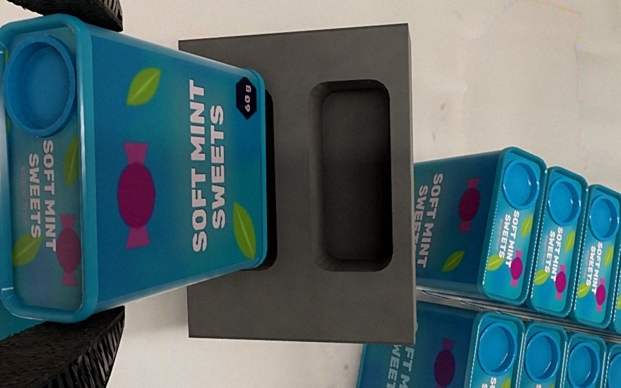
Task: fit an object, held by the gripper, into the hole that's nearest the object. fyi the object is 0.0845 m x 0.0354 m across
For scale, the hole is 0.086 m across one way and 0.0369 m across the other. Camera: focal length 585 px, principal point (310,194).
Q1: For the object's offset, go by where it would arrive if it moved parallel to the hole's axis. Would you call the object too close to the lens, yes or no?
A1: Yes
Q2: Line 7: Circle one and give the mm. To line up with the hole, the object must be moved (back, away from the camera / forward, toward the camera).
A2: Back, away from the camera, 3.9 mm
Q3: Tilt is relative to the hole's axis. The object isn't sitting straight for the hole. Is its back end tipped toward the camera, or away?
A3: Away
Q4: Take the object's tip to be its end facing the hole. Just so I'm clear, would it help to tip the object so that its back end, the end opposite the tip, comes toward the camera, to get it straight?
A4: Yes
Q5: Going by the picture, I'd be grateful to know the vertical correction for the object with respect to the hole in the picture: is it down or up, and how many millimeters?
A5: Down, 4.6 mm
